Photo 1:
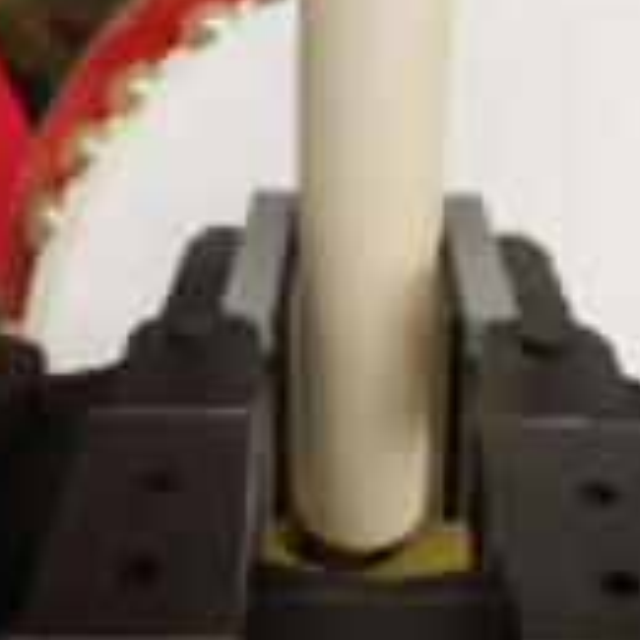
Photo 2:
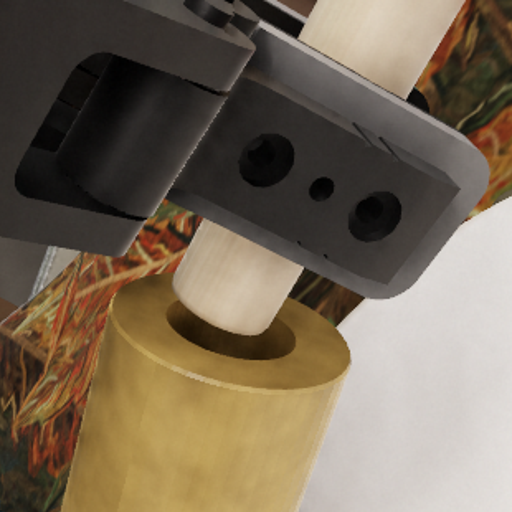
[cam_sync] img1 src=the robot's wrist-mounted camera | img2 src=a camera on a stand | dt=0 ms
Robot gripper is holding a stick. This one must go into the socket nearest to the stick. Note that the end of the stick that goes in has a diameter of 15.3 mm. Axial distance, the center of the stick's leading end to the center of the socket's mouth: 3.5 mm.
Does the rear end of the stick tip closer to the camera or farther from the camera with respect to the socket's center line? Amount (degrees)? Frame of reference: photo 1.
farther, 13°

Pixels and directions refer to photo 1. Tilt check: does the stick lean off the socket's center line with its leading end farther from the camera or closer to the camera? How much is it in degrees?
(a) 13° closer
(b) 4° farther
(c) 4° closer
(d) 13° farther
a

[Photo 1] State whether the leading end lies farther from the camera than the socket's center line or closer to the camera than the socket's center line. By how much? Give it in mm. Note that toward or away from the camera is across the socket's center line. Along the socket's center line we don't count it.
closer, 3.6 mm

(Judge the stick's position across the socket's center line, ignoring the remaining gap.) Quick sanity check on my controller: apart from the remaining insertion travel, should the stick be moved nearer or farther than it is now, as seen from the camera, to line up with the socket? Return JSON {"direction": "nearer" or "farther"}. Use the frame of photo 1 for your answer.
{"direction": "farther"}

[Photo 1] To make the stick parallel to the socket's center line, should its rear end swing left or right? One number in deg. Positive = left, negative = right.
+1
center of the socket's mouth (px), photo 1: (343, 503)
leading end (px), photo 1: (359, 510)
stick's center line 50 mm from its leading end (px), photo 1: (372, 126)
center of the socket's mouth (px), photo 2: (230, 327)
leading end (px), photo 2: (216, 309)
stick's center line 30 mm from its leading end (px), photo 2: (327, 112)
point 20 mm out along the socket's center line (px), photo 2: (270, 195)
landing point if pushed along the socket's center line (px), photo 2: (210, 331)
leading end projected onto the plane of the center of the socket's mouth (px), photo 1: (359, 529)
